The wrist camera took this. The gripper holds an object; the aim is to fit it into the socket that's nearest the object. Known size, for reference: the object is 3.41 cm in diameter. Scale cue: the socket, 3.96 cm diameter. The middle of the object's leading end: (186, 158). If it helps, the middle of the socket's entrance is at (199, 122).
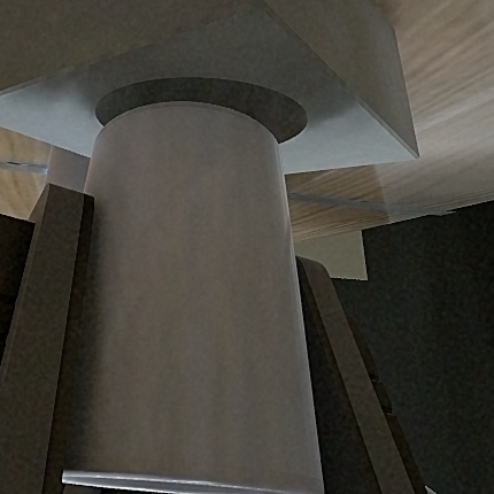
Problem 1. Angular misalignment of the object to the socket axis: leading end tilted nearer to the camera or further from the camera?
Further
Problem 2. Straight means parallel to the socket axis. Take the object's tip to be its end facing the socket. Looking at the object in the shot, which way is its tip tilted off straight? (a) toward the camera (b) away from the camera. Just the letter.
b
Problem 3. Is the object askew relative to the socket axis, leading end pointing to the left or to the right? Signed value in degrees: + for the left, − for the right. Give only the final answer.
1
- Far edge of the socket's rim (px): (197, 152)
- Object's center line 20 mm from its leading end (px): (181, 273)
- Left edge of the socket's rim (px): (96, 117)
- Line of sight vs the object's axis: 58°
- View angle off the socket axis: 70°
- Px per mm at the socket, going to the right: 5.3
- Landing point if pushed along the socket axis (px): (188, 121)
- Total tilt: 16°
